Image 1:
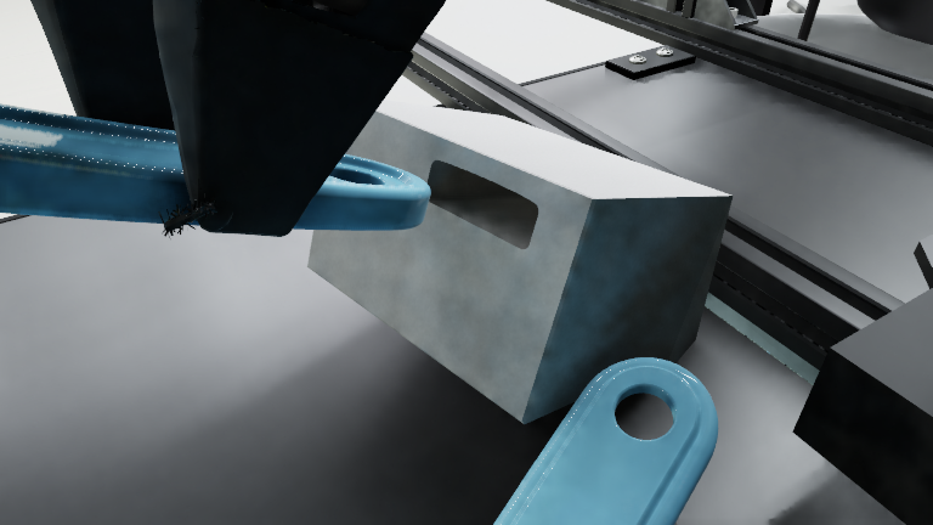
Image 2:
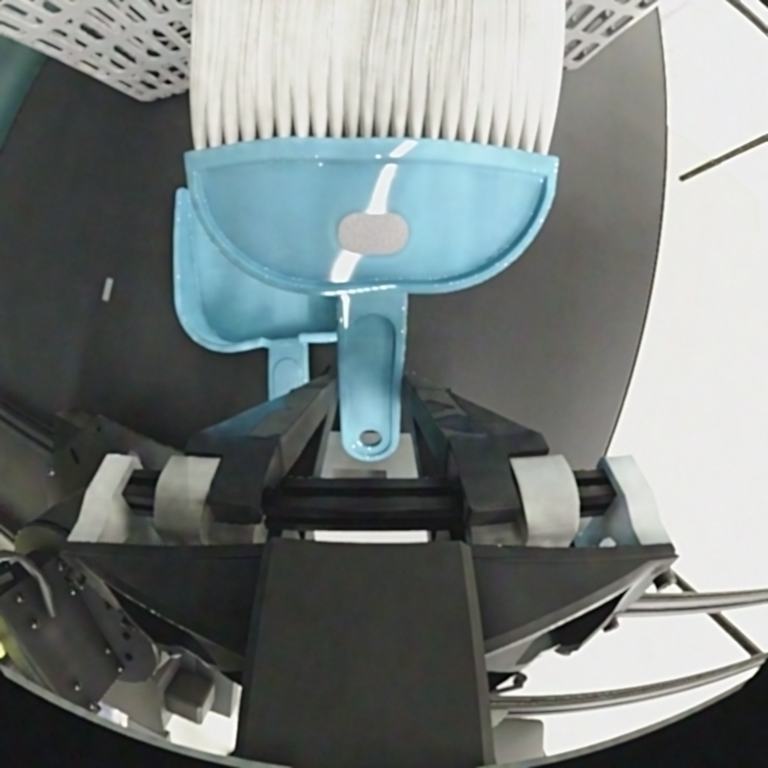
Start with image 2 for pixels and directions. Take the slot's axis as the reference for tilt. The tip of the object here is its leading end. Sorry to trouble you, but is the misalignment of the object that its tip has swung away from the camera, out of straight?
Yes

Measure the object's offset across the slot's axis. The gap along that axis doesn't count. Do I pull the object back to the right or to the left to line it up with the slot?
left
